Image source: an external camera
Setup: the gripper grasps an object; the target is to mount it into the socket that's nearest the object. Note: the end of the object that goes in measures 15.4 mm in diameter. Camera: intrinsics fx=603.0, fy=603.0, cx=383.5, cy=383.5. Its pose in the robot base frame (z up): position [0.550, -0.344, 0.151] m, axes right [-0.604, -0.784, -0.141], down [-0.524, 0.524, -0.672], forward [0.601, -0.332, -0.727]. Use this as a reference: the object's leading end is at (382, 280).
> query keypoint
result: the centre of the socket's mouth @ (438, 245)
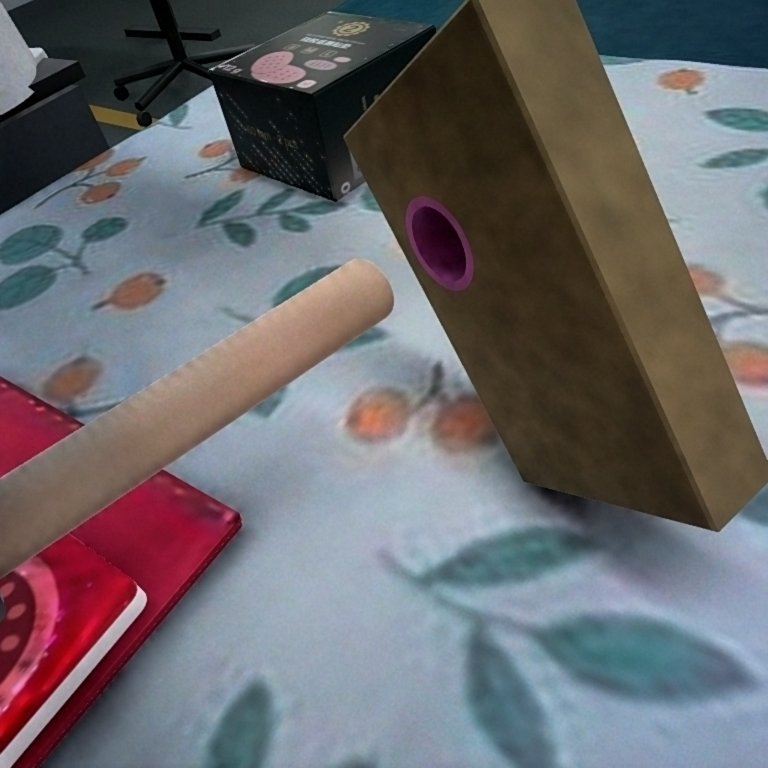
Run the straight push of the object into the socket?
Not yet. Move the object 4 mm toward the camera. Then slide it straight in.

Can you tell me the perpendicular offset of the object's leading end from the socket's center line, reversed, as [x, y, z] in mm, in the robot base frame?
[-3.0, 0.0, 3.2]

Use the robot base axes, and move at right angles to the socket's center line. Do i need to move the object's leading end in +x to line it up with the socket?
no

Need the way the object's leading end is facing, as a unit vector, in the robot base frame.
[0.03, -1.00, 0.02]
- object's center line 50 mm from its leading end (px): (197, 400)
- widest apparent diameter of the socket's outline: 83 px
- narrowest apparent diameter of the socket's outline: 42 px
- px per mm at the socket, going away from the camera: 2.2
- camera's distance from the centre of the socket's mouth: 14.6 cm
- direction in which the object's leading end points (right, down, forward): [0.76, -0.55, 0.34]
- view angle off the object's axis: 65°
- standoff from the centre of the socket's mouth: 15 mm
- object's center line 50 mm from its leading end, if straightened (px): (192, 393)
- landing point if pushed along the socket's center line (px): (431, 251)
